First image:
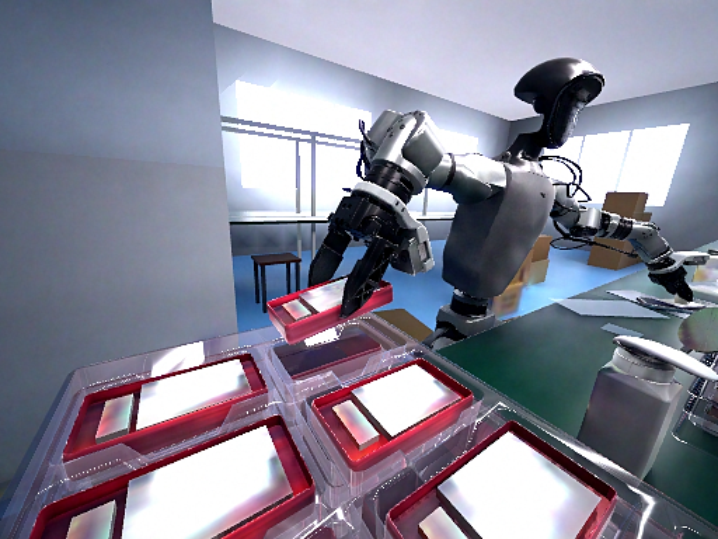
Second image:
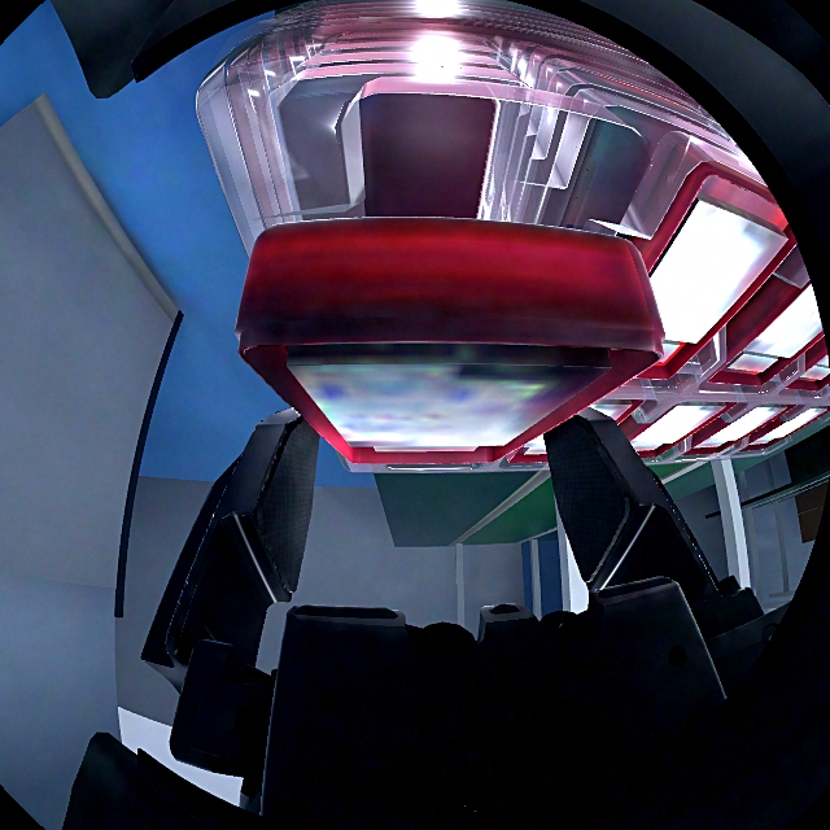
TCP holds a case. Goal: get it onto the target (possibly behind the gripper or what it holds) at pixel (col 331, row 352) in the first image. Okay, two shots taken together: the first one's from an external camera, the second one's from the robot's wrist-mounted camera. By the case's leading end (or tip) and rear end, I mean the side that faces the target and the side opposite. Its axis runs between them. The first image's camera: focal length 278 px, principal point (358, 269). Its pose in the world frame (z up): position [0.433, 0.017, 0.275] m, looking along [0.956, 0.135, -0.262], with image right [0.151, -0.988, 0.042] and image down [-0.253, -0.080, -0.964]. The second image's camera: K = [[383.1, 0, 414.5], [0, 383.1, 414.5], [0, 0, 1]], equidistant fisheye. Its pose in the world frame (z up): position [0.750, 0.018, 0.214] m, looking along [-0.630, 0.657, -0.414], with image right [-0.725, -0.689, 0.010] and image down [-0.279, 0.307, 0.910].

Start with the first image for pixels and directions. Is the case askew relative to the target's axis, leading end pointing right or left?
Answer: right
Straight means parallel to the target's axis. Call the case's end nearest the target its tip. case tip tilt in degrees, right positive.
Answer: 9
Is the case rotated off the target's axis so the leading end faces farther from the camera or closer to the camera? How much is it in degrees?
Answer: farther, 5°
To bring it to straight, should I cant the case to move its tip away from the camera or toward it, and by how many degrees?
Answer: Tip toward the camera, 5°
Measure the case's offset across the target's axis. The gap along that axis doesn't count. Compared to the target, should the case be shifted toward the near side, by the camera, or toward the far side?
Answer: Toward the far side, 2 mm.
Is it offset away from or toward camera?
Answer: Toward
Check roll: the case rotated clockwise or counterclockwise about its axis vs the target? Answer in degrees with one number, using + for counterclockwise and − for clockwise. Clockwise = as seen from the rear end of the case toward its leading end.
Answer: 0
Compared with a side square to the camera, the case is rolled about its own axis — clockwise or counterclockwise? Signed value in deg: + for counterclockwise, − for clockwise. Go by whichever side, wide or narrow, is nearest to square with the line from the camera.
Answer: 24
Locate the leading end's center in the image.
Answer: (333, 310)
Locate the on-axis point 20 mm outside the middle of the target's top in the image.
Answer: (331, 335)
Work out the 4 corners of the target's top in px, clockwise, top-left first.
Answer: (273, 358), (365, 332), (383, 346), (285, 378)
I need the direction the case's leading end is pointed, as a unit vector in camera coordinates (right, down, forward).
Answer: [0.10, 0.93, 0.36]
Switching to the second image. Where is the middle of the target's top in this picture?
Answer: (421, 244)
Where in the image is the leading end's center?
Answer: (432, 364)
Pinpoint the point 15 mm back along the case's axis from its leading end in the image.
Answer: (433, 419)
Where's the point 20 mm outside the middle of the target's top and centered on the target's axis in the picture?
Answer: (422, 285)
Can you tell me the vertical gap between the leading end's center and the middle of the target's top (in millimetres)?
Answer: 49 mm
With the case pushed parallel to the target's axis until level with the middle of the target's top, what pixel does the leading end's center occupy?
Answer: (427, 245)
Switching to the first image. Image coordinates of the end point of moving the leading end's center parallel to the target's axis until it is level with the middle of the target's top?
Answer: (332, 353)
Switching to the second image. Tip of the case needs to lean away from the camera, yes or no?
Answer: Yes
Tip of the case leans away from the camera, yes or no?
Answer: No
